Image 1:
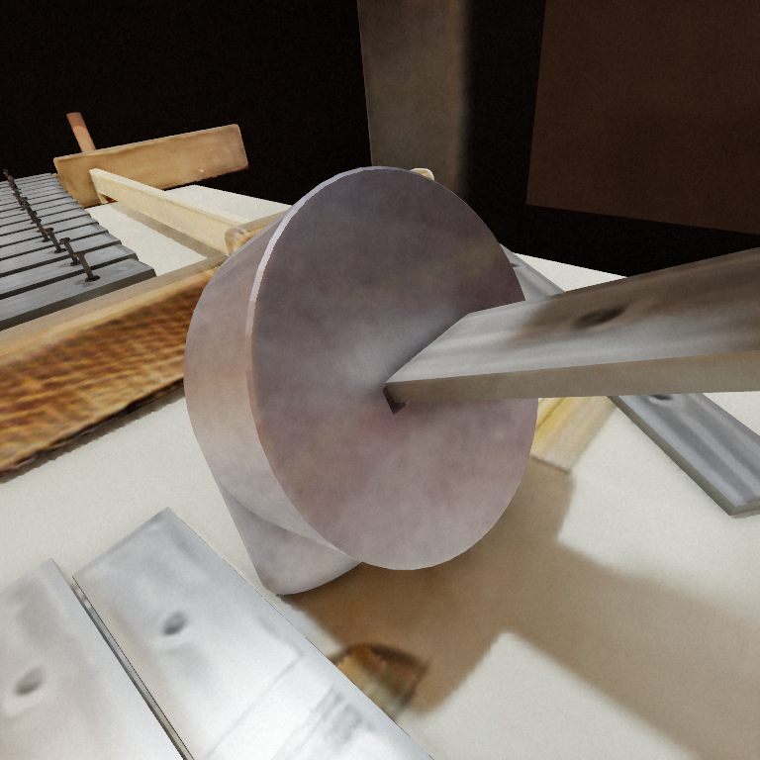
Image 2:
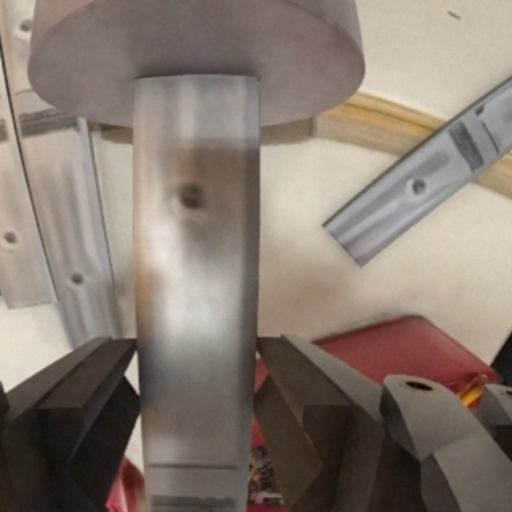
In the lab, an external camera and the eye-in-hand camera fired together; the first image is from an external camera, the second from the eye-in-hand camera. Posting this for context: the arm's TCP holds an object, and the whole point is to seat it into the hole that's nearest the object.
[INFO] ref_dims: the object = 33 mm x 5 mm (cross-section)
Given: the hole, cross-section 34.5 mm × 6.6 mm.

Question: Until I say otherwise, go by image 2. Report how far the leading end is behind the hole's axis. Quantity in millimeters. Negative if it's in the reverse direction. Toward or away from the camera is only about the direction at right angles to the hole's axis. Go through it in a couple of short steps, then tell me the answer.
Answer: Image 2: leading end at [196, 78], hole at [196, 79]
Image 1: leading end at [435, 353], hole at [435, 364]
Let g be the gap along the axis, d the offset away from image 2's camera, and s the offset to the right in image 2
s ≈ -0.1 mm
In image 2 it looks -0.1 mm out along the axis: 0.87 g + 0.49 d = -0.1
In image 1 it looks -2.5 mm across the axis (down is positive): 0.92 d - 0.39 s = -2.5
Solving: g = 1.4 mm, d = -2.8 mm
Answer: -2.8

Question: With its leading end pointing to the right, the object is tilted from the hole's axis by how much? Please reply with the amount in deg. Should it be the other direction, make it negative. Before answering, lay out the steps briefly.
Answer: Leading end at [196, 78]
50 mm back along its center line: [196, 242]
If it were straight, that would be at [198, 242]
The difference has a component of 1.7 px to the left
At about 3.82 px/mm, that's 1.7 / 3.82 = 0.4 mm
Its tail end leans asin(0.4 / 50) = 0° that way
Answer: 0

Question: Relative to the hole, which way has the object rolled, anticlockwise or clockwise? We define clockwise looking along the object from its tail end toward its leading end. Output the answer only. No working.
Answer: anticlockwise
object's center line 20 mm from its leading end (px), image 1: [510, 341]
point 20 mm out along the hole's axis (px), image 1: [510, 354]
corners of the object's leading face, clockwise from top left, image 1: [384, 382], [468, 311], [476, 329], [394, 402]
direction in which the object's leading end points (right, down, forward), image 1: [-0.63, 0.06, 0.77]
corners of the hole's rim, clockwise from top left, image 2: [132, 77], [260, 77], [257, 86], [135, 86]
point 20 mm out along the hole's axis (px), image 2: [197, 137]
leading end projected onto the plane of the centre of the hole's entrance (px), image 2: [196, 75]
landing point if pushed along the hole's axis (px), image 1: [430, 353]
